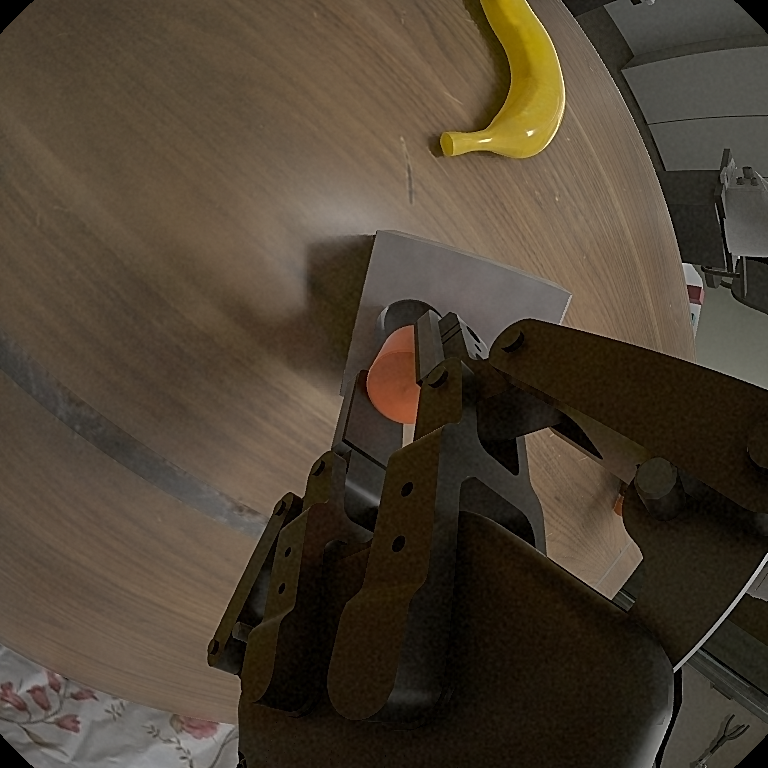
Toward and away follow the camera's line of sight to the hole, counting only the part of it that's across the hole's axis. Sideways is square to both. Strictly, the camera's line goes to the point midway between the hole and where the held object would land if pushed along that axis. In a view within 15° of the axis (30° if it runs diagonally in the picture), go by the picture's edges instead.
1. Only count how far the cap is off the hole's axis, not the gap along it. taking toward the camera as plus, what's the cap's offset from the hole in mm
-5.8 mm
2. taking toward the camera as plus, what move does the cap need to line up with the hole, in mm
+5.8 mm
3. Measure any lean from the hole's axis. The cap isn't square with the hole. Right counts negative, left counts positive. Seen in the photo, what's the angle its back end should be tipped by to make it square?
3°
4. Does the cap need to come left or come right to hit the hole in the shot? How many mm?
Left, 6.3 mm
